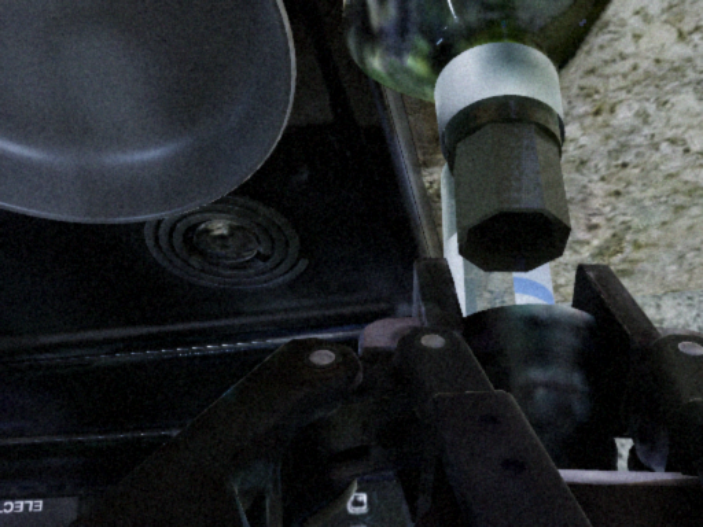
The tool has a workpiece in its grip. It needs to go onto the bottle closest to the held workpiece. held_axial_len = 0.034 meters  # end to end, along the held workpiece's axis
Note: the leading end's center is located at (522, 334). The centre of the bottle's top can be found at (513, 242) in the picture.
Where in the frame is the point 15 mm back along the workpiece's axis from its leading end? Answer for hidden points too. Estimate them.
(528, 404)
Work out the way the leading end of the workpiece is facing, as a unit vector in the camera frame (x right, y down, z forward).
[0.02, -0.89, 0.46]
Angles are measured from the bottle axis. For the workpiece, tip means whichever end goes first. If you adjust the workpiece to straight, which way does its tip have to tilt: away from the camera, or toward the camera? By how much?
Away from the camera, 8 degrees
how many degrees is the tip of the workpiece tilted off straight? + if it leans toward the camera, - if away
+8°
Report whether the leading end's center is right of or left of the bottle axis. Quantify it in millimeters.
0 mm
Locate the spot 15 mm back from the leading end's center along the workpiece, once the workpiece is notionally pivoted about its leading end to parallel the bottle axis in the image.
(529, 400)
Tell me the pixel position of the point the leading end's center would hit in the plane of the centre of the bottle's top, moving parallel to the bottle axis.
(512, 242)
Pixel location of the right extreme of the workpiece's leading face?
(600, 329)
